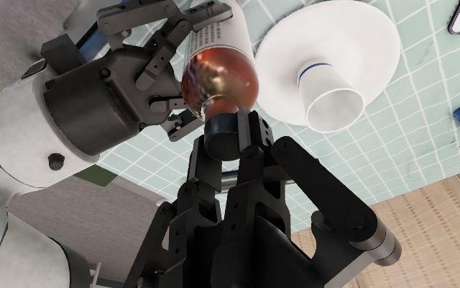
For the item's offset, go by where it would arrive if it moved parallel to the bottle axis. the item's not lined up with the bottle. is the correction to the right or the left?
to the left
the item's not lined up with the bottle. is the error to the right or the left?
to the right
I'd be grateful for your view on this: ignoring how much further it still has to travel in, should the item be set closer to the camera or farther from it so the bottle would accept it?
farther
